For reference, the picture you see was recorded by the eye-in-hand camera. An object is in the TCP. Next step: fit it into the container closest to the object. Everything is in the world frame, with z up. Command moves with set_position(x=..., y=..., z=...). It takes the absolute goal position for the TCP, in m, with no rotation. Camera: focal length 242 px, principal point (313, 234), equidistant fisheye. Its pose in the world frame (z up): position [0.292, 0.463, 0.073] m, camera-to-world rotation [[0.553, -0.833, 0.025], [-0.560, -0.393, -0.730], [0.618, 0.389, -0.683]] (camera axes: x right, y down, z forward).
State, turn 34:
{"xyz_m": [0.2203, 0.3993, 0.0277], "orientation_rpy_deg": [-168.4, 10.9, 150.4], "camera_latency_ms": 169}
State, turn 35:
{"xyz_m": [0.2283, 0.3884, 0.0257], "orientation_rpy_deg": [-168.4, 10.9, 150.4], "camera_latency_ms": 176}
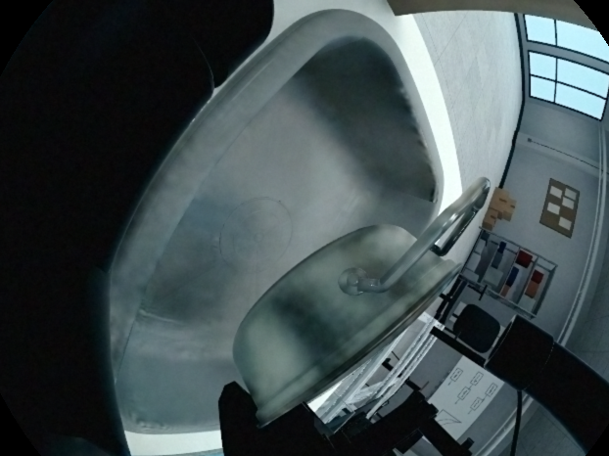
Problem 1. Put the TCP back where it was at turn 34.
set_position(x=0.2203, y=0.3993, z=0.0277)

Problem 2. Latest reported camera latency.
176 ms

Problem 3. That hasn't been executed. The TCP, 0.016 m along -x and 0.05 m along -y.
set_position(x=0.2123, y=0.3384, z=0.0257)
